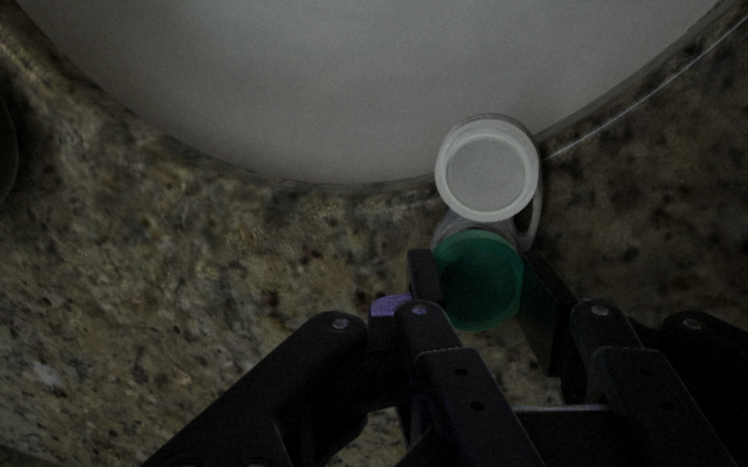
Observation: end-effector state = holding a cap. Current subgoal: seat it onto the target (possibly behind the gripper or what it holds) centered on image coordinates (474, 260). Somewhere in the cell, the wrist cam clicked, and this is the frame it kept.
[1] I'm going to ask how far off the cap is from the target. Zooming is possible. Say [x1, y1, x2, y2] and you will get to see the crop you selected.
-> [410, 200, 590, 380]
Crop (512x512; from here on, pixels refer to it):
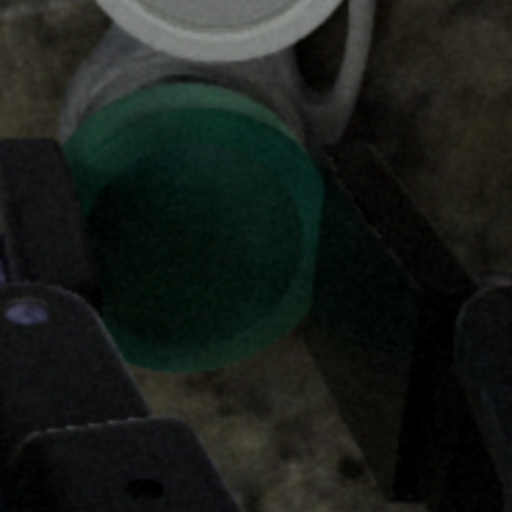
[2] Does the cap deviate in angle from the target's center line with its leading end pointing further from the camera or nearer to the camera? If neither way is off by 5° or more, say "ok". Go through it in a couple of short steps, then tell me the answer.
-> Leading end at x=175, y=212
10 mm back along its center line: x=192, y=251
If it were straight, that would be at x=163, y=261
The difference has a component of 14.3 px nearer to the camera
At about 7.94 px/mm, that's 14.3 / 7.94 = 1.8 mm
Its rear end leans asin(1.8 / 10) = 10° that way, so its leading end points further from the camera
So: further
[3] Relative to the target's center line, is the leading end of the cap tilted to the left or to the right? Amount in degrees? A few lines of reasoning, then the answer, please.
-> Leading end at x=175, y=212
10 mm back along its center line: x=192, y=251
If it were straight, that would be at x=163, y=261
The difference has a component of 25.9 px to the right
At about 9.71 px/mm, that's 25.9 / 9.71 = 2.7 mm
Its rear end leans asin(2.7 / 10) = 16° that way, so its leading end points to the left
So: left, 16°
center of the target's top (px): x=183, y=170
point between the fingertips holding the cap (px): x=176, y=215
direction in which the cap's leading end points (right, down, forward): [-0.01, -0.33, 0.94]
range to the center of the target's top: 18.3 cm
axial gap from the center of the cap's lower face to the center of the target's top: 10.3 mm
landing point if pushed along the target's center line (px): x=187, y=167
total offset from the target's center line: 0.6 mm
